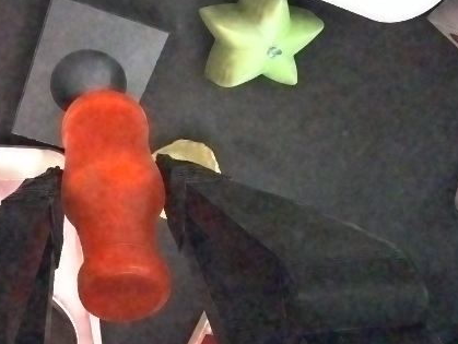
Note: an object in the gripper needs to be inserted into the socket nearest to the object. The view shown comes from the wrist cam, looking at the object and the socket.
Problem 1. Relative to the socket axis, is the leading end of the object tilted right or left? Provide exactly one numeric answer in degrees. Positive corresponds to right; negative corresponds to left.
-0.6
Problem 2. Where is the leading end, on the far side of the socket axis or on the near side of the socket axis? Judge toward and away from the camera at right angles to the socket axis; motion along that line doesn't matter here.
far side
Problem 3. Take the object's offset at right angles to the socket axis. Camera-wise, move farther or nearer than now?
Nearer
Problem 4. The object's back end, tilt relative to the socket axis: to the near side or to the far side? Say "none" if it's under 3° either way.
far side
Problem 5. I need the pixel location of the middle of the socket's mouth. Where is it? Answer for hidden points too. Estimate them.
(88, 85)
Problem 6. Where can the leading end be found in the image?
(104, 124)
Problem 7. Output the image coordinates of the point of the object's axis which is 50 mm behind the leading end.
(117, 220)
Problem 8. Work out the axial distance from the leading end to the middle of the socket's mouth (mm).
30 mm
